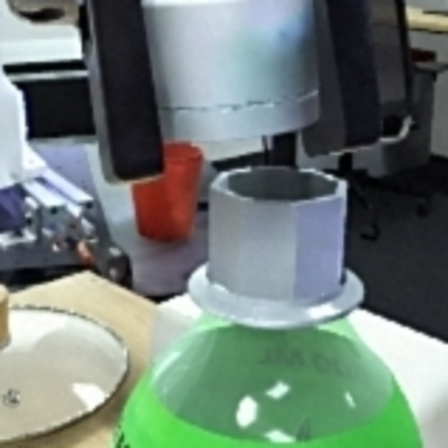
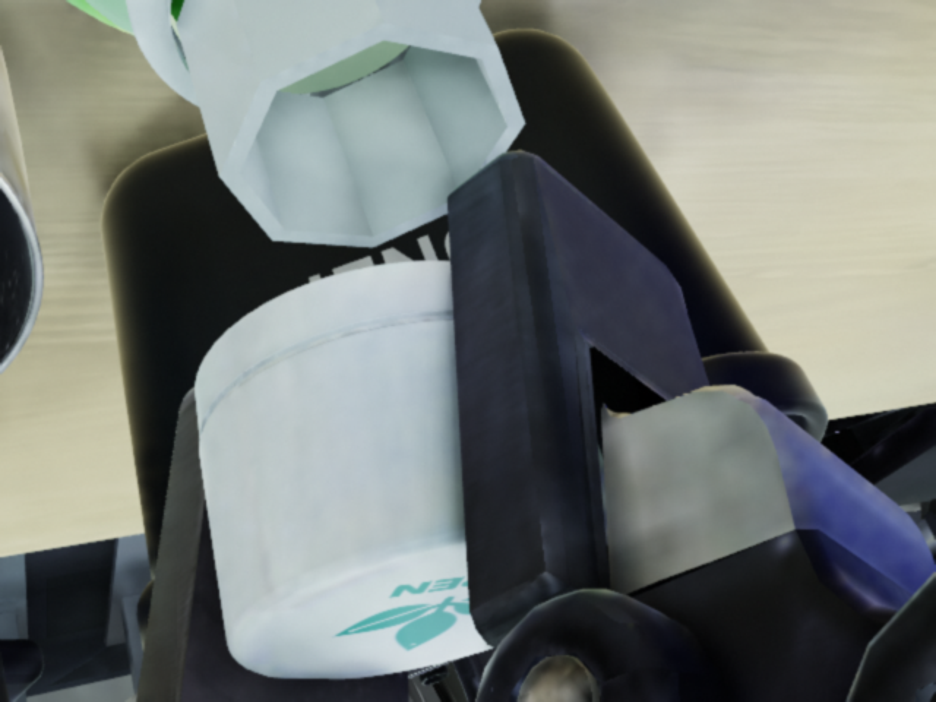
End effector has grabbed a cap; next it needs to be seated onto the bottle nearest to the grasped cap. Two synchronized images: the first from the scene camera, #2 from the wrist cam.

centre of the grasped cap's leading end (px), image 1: x=227, y=123
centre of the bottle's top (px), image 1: x=279, y=183
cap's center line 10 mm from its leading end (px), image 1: x=222, y=61
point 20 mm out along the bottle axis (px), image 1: x=282, y=69
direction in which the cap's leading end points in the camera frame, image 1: [0.09, 0.92, 0.38]
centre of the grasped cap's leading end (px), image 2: x=379, y=368
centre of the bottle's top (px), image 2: x=378, y=149
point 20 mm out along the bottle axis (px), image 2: x=459, y=359
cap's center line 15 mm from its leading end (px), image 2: x=419, y=541
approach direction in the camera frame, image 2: [-0.32, -0.81, 0.49]
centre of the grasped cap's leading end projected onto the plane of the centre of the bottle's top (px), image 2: x=340, y=251
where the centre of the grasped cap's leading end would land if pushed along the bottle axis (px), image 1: x=226, y=196
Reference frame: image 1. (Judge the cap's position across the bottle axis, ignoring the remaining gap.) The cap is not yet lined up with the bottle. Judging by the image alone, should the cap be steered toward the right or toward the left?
Toward the right
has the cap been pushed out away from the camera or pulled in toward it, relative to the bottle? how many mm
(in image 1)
pulled in toward the camera, 8.4 mm
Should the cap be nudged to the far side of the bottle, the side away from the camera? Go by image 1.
Yes
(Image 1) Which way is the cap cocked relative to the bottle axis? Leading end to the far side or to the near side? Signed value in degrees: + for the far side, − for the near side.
-1
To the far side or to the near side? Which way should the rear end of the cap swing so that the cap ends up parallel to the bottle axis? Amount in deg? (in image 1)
1° to the near side
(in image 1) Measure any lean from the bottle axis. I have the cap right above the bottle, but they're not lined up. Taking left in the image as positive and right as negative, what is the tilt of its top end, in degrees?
5°
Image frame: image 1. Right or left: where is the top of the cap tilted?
left
